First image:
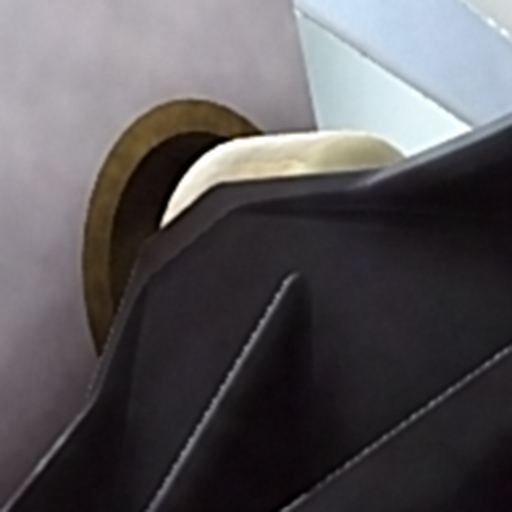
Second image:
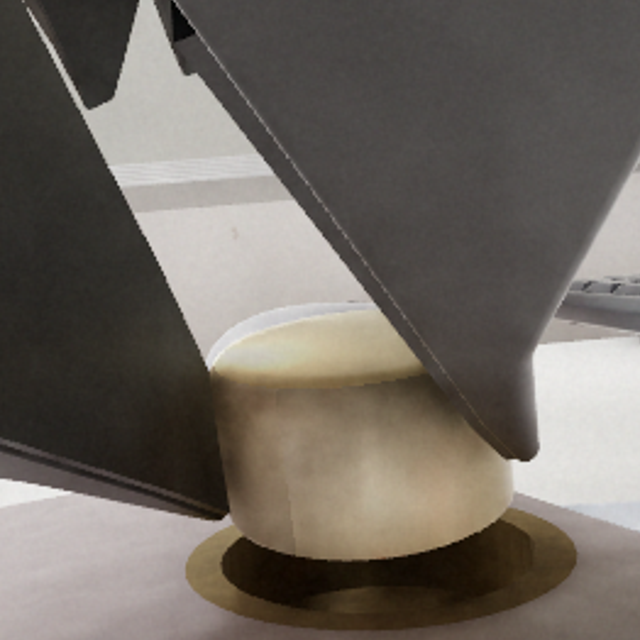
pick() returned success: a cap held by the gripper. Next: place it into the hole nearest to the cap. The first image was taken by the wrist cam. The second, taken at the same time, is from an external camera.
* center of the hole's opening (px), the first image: (214, 276)
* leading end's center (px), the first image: (253, 275)
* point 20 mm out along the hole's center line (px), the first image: (356, 257)
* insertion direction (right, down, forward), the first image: [-0.74, 0.24, 0.63]
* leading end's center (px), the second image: (369, 494)
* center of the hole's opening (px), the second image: (375, 550)
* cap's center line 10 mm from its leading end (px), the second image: (357, 404)
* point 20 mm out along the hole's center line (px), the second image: (359, 364)
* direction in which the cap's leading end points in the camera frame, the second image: [0.14, 0.98, 0.13]
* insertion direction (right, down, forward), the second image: [0.09, 1.00, 0.01]
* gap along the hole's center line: 6.2 mm
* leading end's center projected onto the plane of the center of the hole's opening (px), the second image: (374, 552)
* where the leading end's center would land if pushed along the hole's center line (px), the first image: (212, 280)
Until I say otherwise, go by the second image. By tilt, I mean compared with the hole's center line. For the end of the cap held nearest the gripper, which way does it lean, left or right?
left
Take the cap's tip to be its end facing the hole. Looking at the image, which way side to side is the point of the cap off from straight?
Right
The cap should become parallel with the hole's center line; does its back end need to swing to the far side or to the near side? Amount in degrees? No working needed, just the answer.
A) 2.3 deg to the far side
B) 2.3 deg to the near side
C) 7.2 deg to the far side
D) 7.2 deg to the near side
C
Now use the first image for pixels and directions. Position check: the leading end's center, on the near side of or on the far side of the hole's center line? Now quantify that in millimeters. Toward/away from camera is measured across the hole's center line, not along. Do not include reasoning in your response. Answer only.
near side, 0.4 mm
